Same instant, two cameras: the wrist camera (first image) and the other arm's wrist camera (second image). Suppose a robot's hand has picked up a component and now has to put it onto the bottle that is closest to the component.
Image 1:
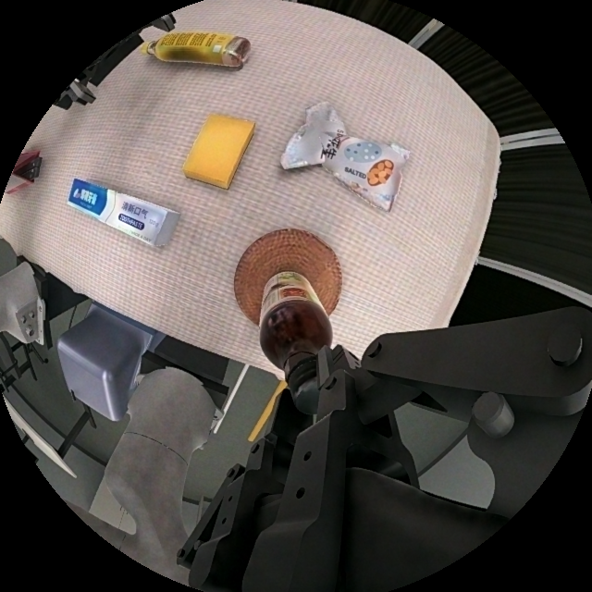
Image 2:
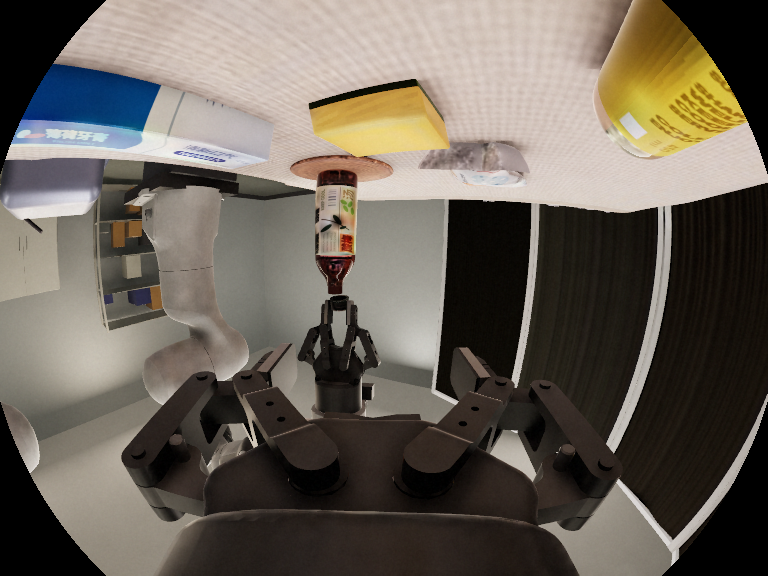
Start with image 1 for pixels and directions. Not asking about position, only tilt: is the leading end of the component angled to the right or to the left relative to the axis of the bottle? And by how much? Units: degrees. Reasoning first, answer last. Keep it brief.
Leading end at [312, 376]
10 mm back along its center line: [317, 388]
If it were straight, that would be at [315, 387]
The difference has a component of 2.3 px to the right
At about 1.89 px/mm, that's 2.3 / 1.89 = 1.2 mm
Its back end leans asin(1.2 / 10) = 7° that way, so its leading end points to the left
Final answer: left, 7°
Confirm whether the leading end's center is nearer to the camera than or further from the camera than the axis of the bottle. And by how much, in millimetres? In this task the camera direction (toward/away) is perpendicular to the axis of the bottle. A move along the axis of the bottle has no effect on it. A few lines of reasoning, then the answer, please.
Image 1: leading end at [312, 376], bottle at [304, 378]
Image 2: leading end at [339, 297], bottle at [335, 293]
Let g be the gap along the axis, d the offset away from image 1's camera, and s the offset to the right in image 1
s ≈ 4.6 mm
In image 1 it looks -0.6 mm out along the axis: 0.66 g + 0.75 d - 0.02 s = -0.6
In image 2 it looks 7.4 mm out along the axis: 0.98 g - 0.18 d - 0.07 s = 7.4
Solving: g = 6.7 mm, d = -6.6 mm
Final answer: nearer, 6.6 mm
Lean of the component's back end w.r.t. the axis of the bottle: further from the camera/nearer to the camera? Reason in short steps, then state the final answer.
If it were straight, the component would be seen about 41° from end-on
It's seen about 46° from end-on
Its back end leans 46 - 41 = 5° further from the camera, so its leading end points nearer to the camera
Final answer: further
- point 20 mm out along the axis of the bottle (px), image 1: [309, 402]
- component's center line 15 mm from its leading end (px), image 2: [340, 306]
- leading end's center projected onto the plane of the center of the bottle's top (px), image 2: [339, 293]
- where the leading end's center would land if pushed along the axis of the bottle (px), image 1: [310, 369]
